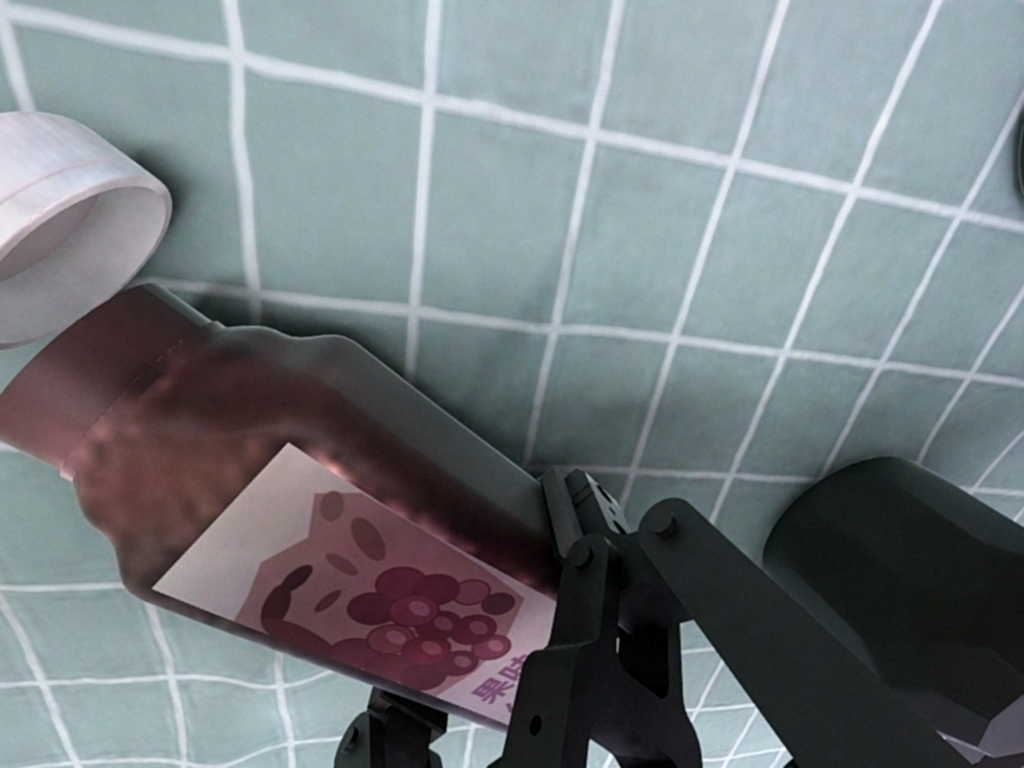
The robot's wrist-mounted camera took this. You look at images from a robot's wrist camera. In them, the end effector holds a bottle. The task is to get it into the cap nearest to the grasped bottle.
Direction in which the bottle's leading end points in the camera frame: [-0.69, -0.60, -0.41]
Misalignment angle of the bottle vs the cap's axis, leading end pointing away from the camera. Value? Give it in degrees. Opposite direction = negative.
-1.3
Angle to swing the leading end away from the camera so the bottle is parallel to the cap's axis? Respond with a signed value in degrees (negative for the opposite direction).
+1.3
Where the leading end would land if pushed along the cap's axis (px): (27, 321)
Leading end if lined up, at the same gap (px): (139, 300)
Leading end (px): (86, 355)
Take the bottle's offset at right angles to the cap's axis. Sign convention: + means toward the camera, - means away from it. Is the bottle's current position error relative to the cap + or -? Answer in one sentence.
The error is -.
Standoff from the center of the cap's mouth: 9.6 mm
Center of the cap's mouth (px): (84, 264)
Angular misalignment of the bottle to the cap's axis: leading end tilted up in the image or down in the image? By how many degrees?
Up, 0.3 deg
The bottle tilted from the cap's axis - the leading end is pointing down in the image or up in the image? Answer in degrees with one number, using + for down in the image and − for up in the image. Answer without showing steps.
-0.3
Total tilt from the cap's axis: 1.4 deg
